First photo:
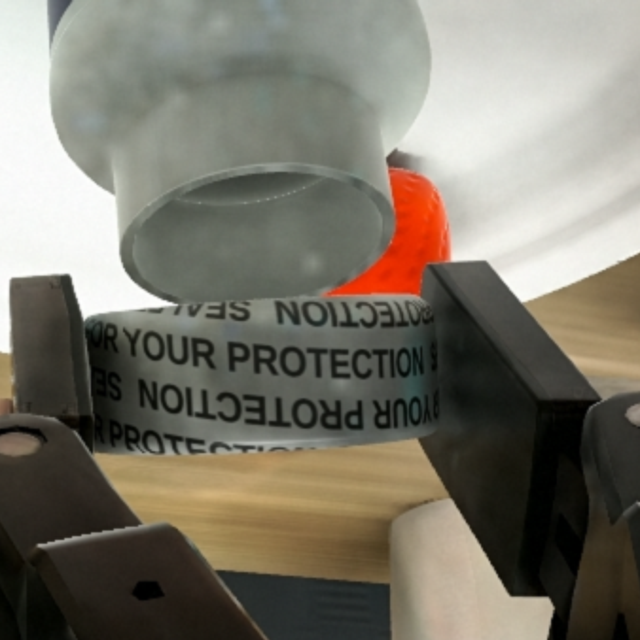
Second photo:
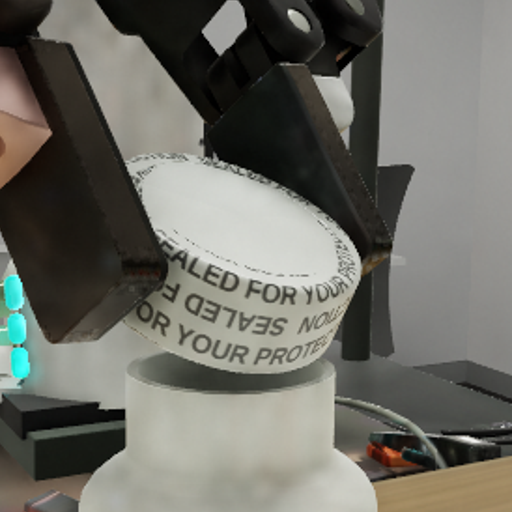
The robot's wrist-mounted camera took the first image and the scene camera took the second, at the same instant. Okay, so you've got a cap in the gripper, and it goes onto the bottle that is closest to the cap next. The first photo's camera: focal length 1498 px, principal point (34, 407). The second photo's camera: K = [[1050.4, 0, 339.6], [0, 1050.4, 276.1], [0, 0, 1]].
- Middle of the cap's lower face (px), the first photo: (250, 305)
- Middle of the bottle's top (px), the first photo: (256, 244)
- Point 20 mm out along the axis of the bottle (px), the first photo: (274, 397)
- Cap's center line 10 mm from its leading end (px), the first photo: (255, 395)
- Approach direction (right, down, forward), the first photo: [-0.04, -0.90, 0.44]
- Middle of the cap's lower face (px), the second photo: (206, 300)
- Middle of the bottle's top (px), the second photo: (231, 366)
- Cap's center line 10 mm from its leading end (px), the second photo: (229, 246)
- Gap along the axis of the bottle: 10 mm
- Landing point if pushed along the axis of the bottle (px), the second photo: (206, 364)
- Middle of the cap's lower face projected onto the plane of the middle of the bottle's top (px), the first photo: (241, 229)
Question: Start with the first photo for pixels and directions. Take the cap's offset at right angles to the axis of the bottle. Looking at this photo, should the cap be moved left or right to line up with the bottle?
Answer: It should be moved right.
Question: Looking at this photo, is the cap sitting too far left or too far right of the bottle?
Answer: It's sitting too far left.
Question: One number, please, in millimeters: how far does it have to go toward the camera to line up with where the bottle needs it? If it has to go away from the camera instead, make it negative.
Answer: -4 mm
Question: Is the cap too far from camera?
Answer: No
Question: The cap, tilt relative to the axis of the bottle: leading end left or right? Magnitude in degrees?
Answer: 3 degrees right
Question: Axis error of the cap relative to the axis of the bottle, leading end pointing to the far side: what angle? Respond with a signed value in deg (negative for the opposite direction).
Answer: -27
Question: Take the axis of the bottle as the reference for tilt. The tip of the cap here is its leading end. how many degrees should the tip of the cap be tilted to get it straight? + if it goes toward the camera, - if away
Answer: -27°
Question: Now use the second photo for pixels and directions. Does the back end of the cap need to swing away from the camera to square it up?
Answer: Yes
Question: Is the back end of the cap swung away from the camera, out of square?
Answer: No
